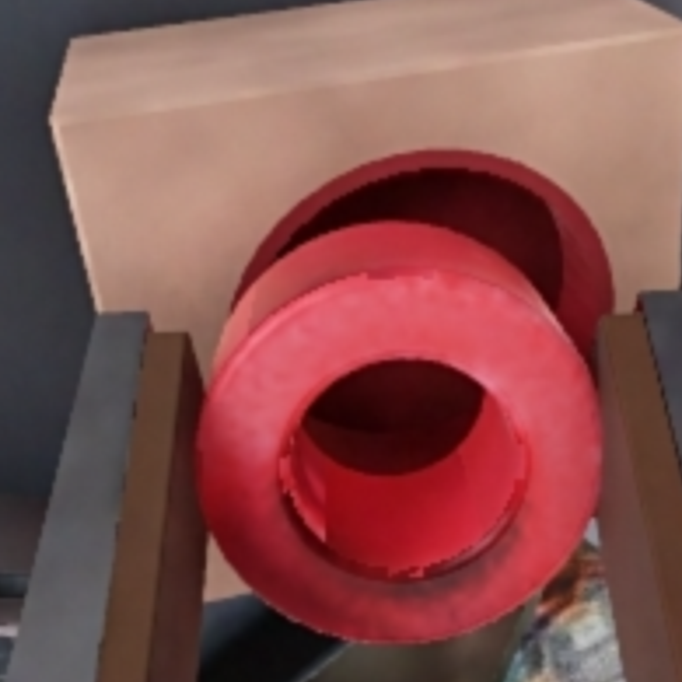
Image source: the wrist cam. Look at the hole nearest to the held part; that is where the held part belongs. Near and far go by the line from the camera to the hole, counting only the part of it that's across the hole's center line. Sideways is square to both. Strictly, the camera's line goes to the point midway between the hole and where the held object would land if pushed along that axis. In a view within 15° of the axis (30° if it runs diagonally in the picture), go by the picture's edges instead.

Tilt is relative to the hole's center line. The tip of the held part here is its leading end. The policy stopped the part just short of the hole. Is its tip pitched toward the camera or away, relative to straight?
Its tip is pitched away from the camera.

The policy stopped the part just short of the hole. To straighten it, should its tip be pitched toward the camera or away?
Its tip should be pitched toward the camera.

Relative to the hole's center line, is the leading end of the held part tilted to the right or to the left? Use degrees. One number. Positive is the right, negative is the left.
4

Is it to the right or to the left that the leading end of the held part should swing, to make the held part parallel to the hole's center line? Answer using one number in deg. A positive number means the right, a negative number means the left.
-4

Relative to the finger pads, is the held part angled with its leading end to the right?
No

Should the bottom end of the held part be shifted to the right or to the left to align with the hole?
Right

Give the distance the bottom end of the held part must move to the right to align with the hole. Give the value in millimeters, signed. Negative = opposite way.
5
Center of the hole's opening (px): (427, 337)
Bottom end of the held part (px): (389, 389)
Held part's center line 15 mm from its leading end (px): (404, 467)
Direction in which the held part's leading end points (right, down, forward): [-0.07, -0.27, 0.96]
